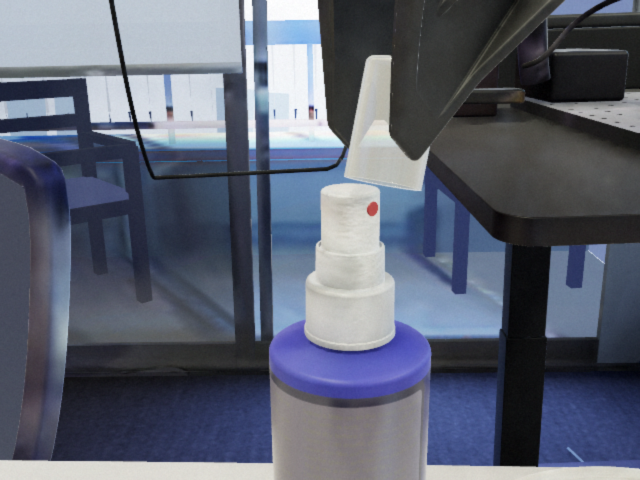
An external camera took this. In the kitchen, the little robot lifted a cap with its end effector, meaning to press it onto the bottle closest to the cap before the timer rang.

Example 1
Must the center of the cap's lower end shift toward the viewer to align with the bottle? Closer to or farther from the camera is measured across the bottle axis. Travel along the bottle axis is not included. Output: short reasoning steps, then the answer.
Leading end at [382, 183], bottle at [350, 188]
Gap along the axis ≈ 2.7 mm
Pushed straight on, it lands at [382, 193]
Its miss has a component of 4.3 px toward the viewer
Scale that way ≈ 0.76 px/mm
Offset = 4.3 / 0.76 = 5.7 mm
So: No
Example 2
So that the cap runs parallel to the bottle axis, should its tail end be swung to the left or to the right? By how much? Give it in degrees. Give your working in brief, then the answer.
Leading end at [382, 183]
10 mm back along its center line: [389, 148]
If it were straight, that would be at [382, 148]
The difference has a component of 6.5 px to the right
At about 3.6 px/mm, that's 6.5 / 3.6 = 1.8 mm
Its tail end leans asin(1.8 / 10) = 10° that way, so its leading end points to the left
So: Left, 10 deg
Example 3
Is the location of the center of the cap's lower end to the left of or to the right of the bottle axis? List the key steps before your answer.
Leading end at [382, 183], bottle at [350, 188]
Gap along the axis ≈ 2.7 mm
Pushed straight on, it lands at [382, 193]
Its miss has a component of 31.9 px to the right
Scale that way ≈ 3.48 px/mm
Offset = 31.9 / 3.48 = 9.2 mm
So: Right
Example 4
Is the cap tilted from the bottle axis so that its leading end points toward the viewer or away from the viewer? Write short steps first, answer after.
If it were straight, the cap would be seen about 78° from end-on
It's seen about 87° from end-on
Its tail end leans 87 - 78 = 9° away from the viewer, so its leading end points toward the viewer
So: Toward
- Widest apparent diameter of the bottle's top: 59 px
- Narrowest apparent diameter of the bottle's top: 13 px
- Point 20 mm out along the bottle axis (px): [350, 119]
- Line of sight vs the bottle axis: 78 deg
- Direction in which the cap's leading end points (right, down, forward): [-0.17, 0.97, 0.15]
